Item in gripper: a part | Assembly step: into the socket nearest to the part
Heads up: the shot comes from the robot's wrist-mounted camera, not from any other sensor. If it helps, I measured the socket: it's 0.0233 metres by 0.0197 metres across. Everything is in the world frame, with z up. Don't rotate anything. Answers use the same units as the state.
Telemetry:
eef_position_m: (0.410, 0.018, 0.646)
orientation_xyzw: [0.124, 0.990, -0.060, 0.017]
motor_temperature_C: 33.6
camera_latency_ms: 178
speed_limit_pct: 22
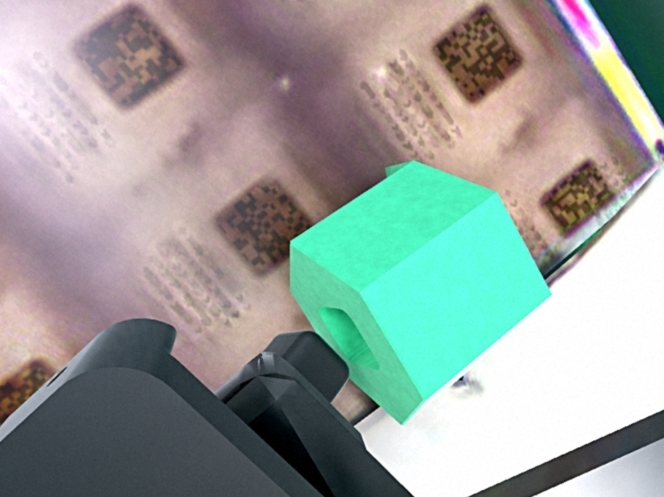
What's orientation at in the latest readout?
[0.124, 0.990, -0.060, 0.017]
